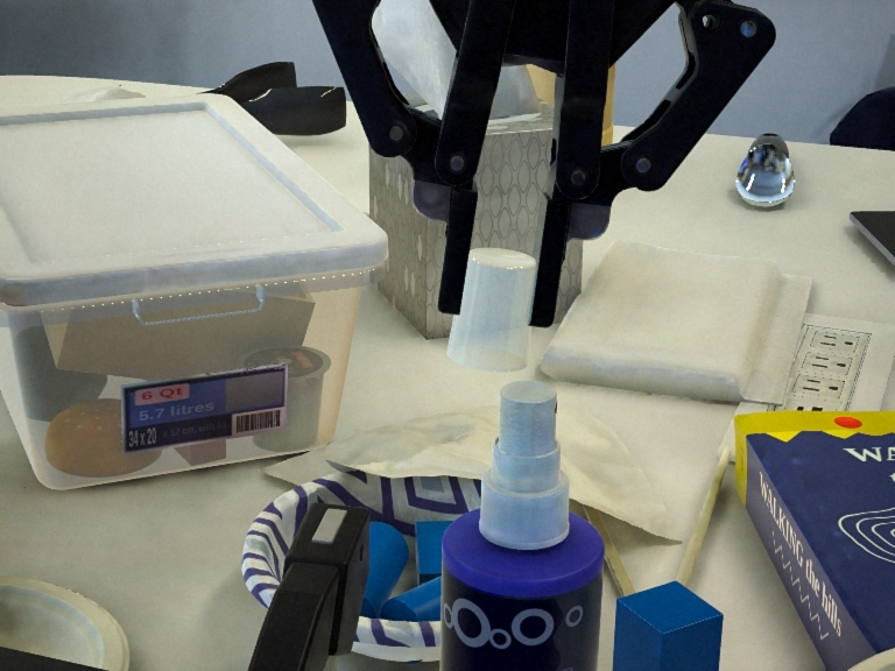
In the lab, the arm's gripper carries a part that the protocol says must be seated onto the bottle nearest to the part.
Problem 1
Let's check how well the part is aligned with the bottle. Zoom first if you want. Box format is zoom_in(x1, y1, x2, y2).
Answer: zoom_in(390, 220, 610, 440)
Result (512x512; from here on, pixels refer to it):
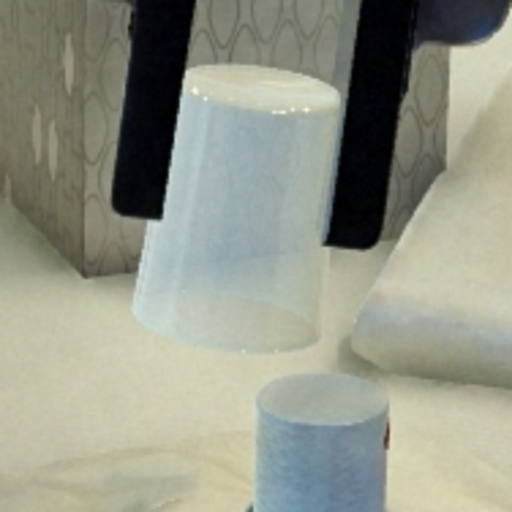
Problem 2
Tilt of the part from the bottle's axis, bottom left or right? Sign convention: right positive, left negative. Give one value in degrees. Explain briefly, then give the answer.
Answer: Bottom at (226, 321)
30 mm back along its center line: (259, 97)
If it were straight, that would be at (233, 101)
The difference has a component of 25.3 px right
At about 8.0 px/mm, that's 25.3 / 8.0 = 3.2 mm
Its back end leans asin(3.2 / 30) = 6° that way, so its bottom points left
=> -6
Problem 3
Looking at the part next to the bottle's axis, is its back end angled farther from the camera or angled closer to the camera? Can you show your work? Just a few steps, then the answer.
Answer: If it were straight, the part would be seen about 67° from end-on
It's seen about 72° from end-on
Its back end leans 72 - 67 = 5° farther from the camera, so its bottom points closer to the camera
=> farther
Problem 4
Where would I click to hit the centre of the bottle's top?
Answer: (322, 396)
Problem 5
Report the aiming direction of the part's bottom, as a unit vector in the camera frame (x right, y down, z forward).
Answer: [-0.13, 0.95, 0.30]
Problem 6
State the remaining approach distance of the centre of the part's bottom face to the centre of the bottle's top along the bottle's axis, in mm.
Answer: 10.5 mm
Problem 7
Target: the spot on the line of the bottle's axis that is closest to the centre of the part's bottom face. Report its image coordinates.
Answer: (325, 321)
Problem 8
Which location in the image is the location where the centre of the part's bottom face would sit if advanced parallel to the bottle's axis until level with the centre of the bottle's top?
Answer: (224, 396)
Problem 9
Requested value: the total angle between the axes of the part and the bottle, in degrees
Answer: 8
